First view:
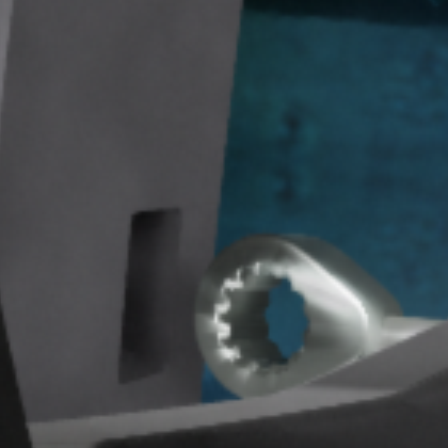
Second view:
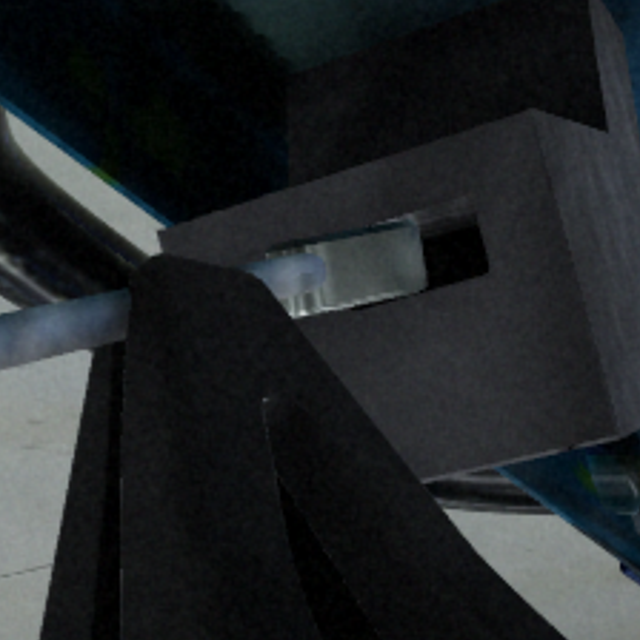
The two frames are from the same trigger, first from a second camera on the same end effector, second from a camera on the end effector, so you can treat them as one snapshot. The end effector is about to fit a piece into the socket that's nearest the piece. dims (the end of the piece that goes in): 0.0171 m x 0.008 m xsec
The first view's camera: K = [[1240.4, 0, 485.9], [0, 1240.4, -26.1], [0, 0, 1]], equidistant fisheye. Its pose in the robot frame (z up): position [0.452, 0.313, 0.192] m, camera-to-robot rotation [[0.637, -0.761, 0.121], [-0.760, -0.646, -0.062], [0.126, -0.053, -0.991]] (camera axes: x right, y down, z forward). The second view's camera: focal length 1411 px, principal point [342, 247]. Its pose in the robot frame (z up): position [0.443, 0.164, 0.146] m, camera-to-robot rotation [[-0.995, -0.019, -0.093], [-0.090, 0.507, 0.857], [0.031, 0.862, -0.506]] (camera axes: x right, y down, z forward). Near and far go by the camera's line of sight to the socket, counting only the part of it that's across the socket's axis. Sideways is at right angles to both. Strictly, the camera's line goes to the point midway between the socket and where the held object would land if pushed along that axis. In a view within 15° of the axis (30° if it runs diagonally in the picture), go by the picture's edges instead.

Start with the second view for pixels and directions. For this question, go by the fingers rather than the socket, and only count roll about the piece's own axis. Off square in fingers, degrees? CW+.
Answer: +20°
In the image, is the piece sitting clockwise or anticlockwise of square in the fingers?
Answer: clockwise
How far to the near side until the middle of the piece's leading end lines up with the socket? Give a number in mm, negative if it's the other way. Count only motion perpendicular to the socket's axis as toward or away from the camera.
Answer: 0.1
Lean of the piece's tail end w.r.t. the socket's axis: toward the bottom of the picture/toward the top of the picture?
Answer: Down
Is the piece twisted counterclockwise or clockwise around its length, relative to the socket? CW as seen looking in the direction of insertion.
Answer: Clockwise
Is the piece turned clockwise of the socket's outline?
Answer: Yes.
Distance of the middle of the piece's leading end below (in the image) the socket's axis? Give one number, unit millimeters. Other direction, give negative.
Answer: 0.4
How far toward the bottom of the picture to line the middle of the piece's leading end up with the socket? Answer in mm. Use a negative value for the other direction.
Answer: -0.4
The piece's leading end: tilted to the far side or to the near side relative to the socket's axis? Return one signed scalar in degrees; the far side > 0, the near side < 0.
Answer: -6
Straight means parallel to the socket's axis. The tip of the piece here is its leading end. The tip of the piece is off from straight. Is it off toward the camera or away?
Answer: toward
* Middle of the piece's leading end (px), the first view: [214, 310]
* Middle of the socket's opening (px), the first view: [150, 294]
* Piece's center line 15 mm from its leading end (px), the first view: [338, 324]
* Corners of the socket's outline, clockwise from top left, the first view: [131, 212], [183, 206], [168, 369], [117, 386]
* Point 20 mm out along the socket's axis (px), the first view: [314, 336]
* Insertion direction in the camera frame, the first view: [-0.93, -0.09, 0.34]
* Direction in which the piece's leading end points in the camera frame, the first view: [-0.92, 0.04, 0.40]
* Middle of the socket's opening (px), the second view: [409, 254]
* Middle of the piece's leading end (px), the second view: [383, 258]
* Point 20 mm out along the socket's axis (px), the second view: [343, 256]
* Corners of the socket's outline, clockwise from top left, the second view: [331, 237], [470, 194], [491, 273], [351, 312]
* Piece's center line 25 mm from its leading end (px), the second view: [266, 285]
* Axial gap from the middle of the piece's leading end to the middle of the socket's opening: 8.4 mm
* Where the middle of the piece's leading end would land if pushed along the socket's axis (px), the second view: [408, 258]
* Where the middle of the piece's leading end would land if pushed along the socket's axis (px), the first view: [148, 293]
